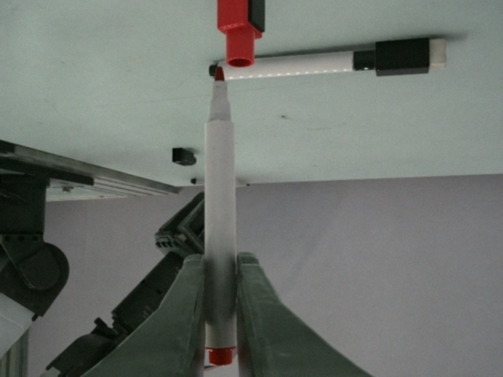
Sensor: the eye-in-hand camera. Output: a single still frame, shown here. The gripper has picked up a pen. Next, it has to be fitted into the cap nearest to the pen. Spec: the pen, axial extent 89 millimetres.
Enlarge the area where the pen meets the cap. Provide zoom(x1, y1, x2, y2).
zoom(140, 0, 290, 150)
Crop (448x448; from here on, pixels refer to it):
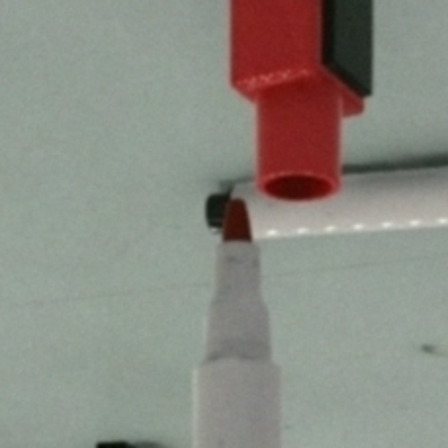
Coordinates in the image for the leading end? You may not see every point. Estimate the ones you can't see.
x=236, y=200
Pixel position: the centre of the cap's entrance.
x=298, y=187
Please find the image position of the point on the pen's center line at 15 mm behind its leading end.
x=237, y=339
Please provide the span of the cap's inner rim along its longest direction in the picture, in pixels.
68
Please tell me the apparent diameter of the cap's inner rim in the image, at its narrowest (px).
25
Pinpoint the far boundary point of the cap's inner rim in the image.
x=297, y=199
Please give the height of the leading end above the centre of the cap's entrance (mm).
3.7
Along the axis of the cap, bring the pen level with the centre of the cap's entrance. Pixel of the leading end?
x=237, y=165
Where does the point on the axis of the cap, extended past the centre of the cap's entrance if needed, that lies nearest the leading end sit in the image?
x=298, y=220
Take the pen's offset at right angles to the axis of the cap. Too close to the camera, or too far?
Too close.
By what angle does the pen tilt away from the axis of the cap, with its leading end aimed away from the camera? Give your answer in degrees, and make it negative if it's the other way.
1.1
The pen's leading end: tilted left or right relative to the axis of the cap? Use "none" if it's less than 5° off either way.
none
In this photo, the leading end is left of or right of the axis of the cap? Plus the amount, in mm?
6.5 mm left
